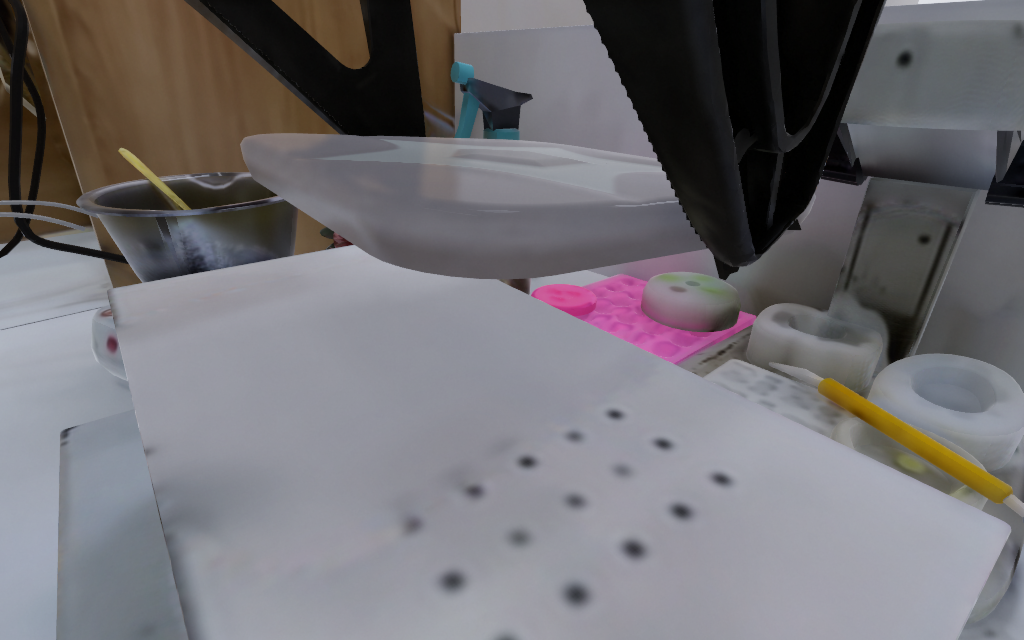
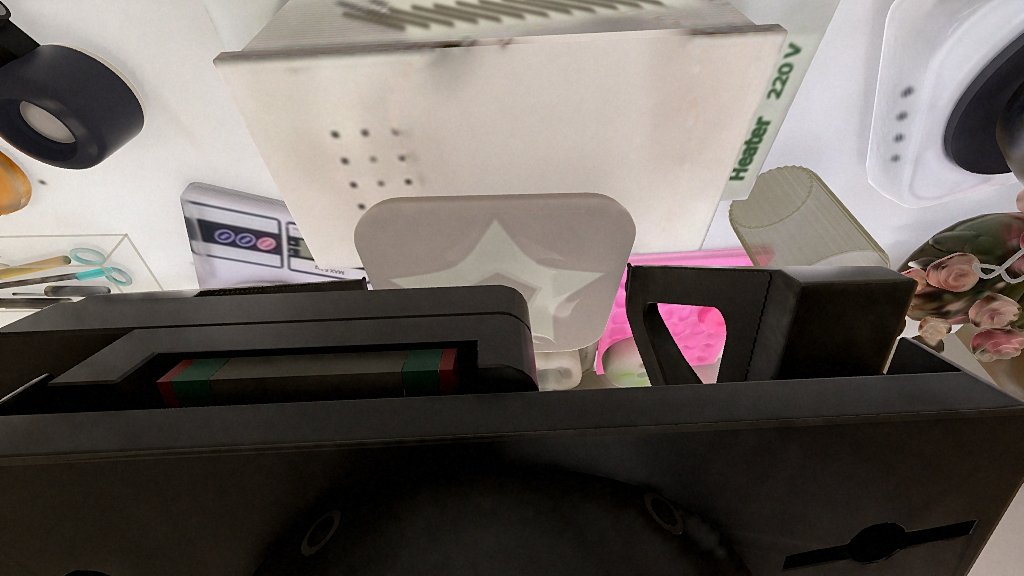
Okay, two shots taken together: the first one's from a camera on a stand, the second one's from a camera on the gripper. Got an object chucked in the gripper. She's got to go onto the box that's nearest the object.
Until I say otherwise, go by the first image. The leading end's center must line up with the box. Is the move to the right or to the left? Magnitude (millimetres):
19.6 mm left
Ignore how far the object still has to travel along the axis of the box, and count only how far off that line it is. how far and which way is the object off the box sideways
19.6 mm right
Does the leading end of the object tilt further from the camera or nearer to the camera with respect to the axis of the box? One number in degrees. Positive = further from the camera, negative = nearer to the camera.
-2
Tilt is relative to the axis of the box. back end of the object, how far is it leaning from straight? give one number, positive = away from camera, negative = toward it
+2°
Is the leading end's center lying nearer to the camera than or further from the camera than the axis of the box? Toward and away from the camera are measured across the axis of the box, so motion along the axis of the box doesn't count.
further
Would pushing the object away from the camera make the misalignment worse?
Yes
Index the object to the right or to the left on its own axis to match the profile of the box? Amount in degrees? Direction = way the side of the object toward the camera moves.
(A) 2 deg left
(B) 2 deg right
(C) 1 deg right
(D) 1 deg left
B
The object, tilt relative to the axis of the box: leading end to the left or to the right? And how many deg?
3 deg left
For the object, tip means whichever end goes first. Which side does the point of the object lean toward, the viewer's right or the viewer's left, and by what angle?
The viewer's left, 3°
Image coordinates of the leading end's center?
(512, 196)
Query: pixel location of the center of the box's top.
(407, 366)
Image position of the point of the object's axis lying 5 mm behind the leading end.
(514, 167)
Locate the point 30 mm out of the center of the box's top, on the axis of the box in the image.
(394, 202)
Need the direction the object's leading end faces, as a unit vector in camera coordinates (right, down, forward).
[-0.07, 0.92, 0.39]
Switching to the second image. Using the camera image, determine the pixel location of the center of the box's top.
(506, 175)
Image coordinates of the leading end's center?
(497, 281)
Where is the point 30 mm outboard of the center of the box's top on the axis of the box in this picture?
(509, 234)
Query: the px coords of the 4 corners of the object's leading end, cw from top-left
(347, 196), (639, 189), (595, 335), (404, 341)
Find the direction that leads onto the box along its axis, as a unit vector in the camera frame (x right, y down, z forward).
[-0.04, -0.75, 0.66]
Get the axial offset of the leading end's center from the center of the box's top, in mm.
29.3
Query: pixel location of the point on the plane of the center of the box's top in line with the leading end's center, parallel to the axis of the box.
(496, 222)
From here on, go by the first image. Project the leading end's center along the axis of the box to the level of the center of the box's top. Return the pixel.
(510, 344)
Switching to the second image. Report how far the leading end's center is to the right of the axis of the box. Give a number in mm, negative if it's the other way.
-4.0
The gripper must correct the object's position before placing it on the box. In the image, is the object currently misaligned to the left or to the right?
To the left
